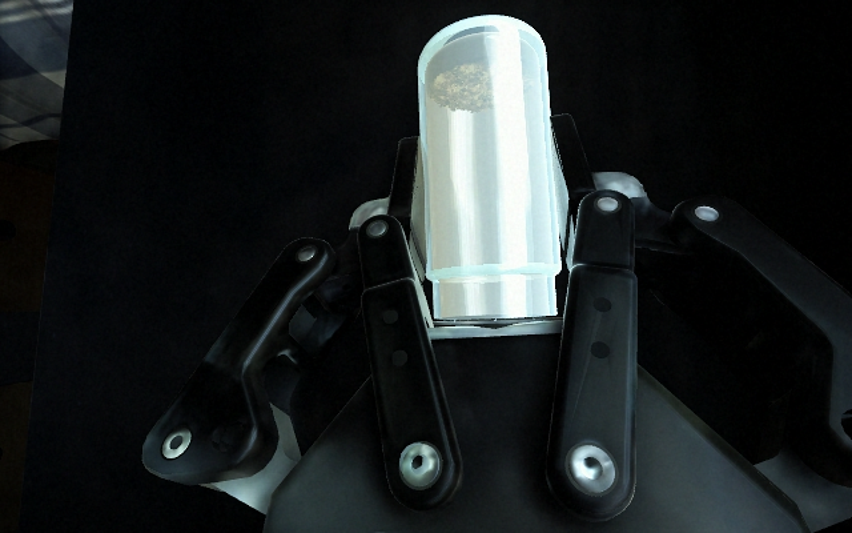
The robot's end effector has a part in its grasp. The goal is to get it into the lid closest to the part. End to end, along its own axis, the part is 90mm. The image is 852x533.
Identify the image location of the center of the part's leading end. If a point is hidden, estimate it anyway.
[493, 316]

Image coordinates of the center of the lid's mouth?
[500, 319]

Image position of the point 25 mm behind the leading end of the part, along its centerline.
[489, 239]

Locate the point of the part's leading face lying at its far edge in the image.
[494, 314]

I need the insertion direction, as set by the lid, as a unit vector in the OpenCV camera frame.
[0.04, 0.99, -0.12]

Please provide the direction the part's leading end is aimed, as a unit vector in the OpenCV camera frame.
[0.04, 0.99, -0.09]

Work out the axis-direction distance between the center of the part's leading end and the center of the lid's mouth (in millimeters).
1

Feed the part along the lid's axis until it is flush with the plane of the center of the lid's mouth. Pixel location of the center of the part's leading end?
[494, 320]

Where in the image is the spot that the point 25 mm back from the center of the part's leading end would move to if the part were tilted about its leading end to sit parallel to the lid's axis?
[489, 239]

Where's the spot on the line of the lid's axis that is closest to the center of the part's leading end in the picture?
[500, 316]

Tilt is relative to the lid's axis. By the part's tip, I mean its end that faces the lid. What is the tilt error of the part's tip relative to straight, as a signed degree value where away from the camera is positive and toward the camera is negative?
+2°

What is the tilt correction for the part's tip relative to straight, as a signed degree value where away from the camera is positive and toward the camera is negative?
-2°

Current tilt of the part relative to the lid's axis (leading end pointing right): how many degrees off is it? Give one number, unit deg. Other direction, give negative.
0
